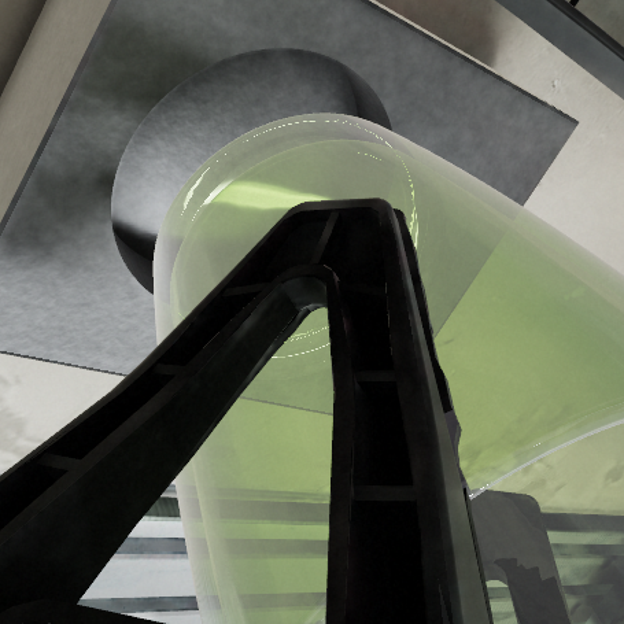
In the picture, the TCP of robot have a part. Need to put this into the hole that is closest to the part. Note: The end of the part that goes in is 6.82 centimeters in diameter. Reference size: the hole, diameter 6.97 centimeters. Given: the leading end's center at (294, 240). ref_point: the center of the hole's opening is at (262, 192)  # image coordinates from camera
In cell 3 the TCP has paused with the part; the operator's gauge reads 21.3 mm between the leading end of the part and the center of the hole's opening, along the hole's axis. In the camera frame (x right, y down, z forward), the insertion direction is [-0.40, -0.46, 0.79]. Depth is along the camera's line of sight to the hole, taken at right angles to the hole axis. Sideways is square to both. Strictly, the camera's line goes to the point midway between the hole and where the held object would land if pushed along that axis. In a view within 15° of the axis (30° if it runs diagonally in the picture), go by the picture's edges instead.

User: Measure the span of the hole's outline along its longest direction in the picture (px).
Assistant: 303 px
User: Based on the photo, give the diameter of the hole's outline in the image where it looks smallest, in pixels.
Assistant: 245 px
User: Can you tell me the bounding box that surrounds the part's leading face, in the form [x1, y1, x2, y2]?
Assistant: [151, 110, 422, 352]
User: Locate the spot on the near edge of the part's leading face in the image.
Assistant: (220, 144)
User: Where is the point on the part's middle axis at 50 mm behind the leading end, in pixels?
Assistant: (403, 408)
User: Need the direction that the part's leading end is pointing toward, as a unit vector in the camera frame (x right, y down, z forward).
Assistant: [-0.37, -0.50, 0.78]
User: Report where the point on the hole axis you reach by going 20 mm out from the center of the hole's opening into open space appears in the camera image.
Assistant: (296, 236)
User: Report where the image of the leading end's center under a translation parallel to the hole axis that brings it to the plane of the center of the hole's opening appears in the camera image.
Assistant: (258, 192)
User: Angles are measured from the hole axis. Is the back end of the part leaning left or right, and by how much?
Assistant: Left, 3°
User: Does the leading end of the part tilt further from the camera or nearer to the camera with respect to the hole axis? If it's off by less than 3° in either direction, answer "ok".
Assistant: ok
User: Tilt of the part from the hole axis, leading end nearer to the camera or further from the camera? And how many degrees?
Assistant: nearer, 1°
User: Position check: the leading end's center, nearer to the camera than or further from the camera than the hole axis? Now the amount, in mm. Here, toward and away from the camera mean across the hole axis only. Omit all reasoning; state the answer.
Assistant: nearer, 0.6 mm
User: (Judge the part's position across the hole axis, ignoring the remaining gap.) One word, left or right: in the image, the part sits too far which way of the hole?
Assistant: left
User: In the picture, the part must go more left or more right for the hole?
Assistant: More right
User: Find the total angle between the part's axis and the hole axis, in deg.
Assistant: 3°
